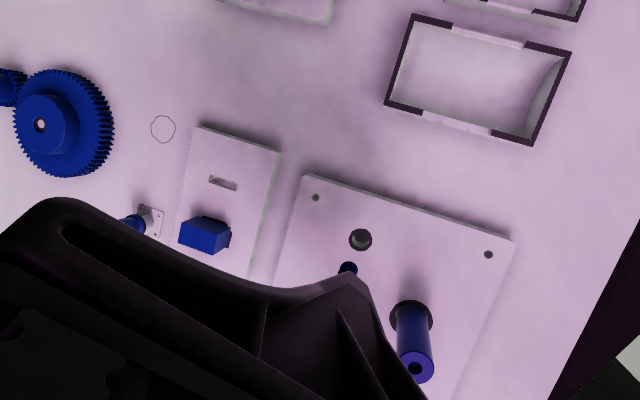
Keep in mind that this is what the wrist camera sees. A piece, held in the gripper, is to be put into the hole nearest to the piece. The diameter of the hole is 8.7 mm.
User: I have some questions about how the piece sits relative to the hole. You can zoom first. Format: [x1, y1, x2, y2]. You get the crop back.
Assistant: [310, 200, 410, 300]
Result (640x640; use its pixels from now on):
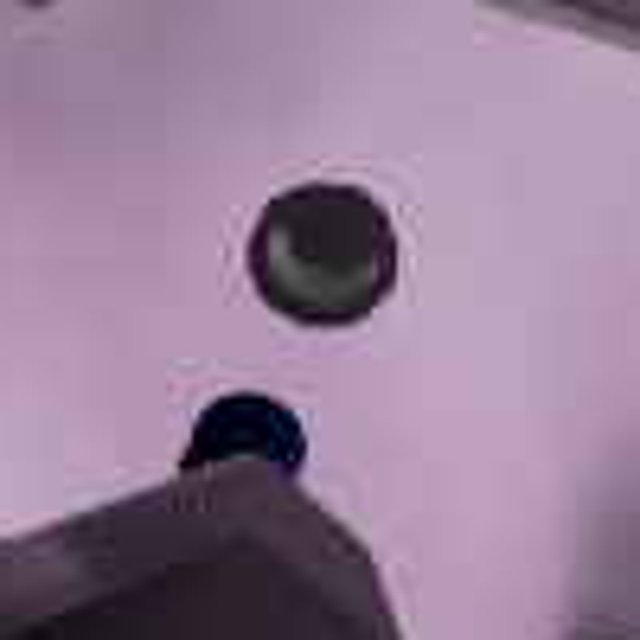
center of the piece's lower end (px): (250, 441)
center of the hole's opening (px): (323, 256)
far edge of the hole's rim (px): (305, 304)
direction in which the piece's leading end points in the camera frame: [0.24, -0.31, 0.92]
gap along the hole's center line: 30.6 mm
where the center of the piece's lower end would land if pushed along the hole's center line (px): (298, 308)
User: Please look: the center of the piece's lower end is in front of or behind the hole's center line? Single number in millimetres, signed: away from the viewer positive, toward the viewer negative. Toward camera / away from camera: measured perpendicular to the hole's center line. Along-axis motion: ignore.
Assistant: 4.9
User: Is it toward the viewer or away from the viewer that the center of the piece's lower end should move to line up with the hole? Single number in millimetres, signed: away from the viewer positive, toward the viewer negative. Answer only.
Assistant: -4.9
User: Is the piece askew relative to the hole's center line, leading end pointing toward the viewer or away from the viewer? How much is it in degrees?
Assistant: Unclear from this view: somewhere between 42.0° toward and 10.0° away. A closer look or another angle would help.
